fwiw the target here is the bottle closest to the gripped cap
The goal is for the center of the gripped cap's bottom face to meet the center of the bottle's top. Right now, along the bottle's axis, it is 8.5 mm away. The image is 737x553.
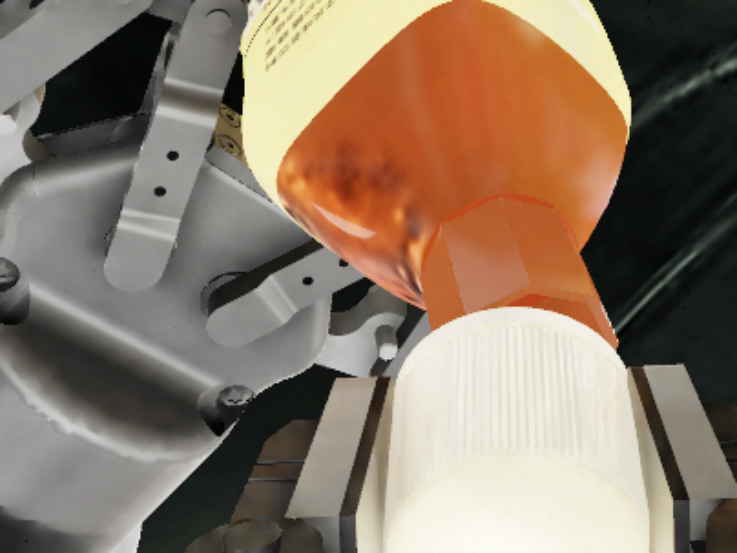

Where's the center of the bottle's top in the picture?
[532, 358]
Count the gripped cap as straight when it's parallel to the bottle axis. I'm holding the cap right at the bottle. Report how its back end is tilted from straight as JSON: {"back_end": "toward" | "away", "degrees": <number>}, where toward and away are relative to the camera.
{"back_end": "toward", "degrees": 5}
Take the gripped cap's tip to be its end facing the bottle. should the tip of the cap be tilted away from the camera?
no
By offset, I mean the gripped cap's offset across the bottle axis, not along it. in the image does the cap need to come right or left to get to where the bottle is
right
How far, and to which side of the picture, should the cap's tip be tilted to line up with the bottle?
10° to the left
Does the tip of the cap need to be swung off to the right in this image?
No.
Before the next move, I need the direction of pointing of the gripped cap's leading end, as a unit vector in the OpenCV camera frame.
[-0.05, -0.39, 0.92]
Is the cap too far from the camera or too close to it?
Too close to the camera, by 2.0 mm.
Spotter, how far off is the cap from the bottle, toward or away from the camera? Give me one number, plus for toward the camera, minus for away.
+2.0 mm
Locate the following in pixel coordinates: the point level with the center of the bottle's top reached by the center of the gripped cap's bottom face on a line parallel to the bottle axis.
[500, 357]
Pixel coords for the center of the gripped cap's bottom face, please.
[514, 401]
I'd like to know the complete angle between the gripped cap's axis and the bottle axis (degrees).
12 degrees
